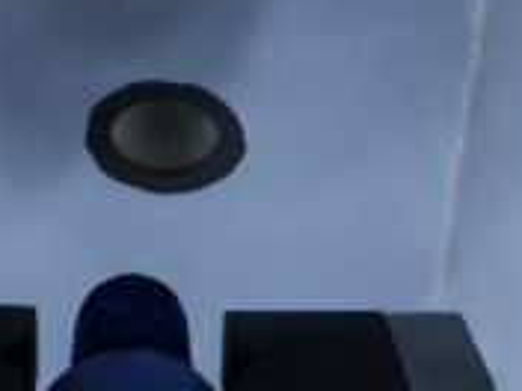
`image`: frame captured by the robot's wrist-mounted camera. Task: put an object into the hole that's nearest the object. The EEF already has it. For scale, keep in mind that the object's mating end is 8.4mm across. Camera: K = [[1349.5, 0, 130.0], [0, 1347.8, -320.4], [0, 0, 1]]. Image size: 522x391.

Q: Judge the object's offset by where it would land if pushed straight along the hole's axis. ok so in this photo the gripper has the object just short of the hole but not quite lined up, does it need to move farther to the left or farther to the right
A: farther to the right
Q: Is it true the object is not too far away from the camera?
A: No
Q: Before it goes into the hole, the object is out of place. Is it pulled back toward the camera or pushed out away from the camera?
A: Pushed out
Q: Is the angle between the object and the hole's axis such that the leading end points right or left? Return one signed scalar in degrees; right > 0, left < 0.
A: 0
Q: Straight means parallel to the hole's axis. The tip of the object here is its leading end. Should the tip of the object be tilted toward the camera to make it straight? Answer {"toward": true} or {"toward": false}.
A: {"toward": true}
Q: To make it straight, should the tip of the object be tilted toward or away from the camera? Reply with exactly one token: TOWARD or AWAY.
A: TOWARD
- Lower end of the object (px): (131, 328)
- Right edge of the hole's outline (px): (219, 142)
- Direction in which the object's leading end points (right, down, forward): [0.03, 0.09, 1.00]
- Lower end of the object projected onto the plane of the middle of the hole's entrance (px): (139, 176)
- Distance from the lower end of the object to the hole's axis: 4.8 mm
